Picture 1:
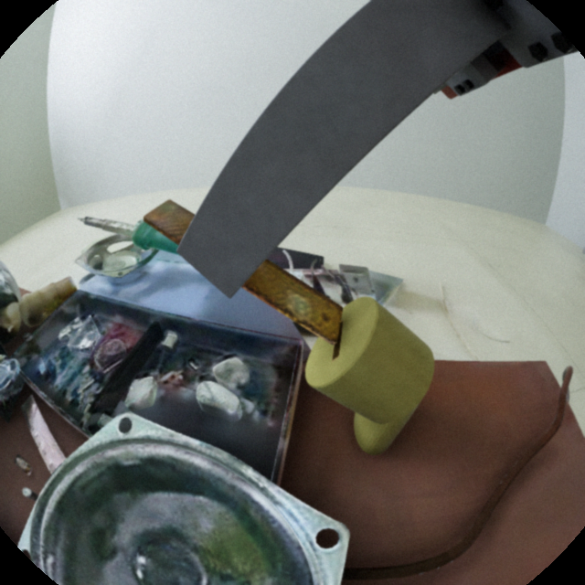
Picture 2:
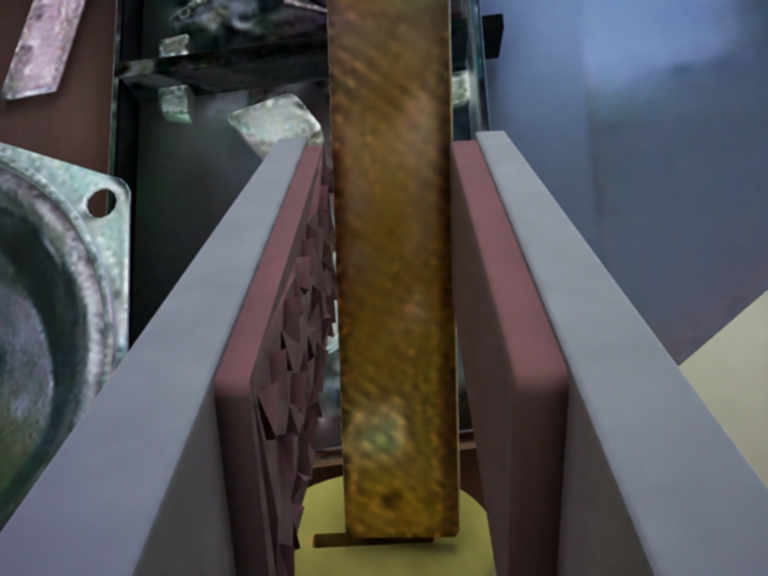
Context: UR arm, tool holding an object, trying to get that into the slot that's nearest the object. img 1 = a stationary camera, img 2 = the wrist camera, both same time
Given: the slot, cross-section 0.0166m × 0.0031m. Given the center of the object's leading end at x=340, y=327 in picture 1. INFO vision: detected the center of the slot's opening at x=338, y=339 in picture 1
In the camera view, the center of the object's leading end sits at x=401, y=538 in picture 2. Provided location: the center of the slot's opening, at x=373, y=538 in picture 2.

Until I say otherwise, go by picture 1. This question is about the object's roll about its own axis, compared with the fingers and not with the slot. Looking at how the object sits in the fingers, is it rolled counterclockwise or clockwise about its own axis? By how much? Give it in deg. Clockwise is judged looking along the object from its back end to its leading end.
clockwise, 10°

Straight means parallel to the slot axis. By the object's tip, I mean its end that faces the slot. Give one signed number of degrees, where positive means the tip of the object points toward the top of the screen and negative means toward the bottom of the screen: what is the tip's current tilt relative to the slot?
4

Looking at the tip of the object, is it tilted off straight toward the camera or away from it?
Toward

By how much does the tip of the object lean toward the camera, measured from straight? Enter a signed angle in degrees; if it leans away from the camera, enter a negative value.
5°

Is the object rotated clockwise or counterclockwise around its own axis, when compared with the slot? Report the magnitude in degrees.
clockwise, 10°

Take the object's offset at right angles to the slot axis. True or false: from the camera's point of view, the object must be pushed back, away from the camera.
False

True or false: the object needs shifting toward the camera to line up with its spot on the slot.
True

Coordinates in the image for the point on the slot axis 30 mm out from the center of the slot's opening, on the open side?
x=259, y=282

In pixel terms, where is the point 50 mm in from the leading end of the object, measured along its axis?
x=207, y=243

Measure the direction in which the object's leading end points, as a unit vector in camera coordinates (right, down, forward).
[0.84, 0.53, 0.08]

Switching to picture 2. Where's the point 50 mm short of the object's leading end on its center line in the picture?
x=388, y=162

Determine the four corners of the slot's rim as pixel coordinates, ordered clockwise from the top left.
x=313, y=534, x=433, y=528, x=434, y=542, x=311, y=548

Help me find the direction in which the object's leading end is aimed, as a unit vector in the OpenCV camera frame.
[0.03, 0.97, 0.23]

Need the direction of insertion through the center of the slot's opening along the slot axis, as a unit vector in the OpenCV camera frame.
[0.06, 0.94, 0.33]

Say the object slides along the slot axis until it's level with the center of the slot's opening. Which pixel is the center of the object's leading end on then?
x=401, y=544

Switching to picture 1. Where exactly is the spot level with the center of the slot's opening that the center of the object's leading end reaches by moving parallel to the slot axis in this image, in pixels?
x=342, y=328
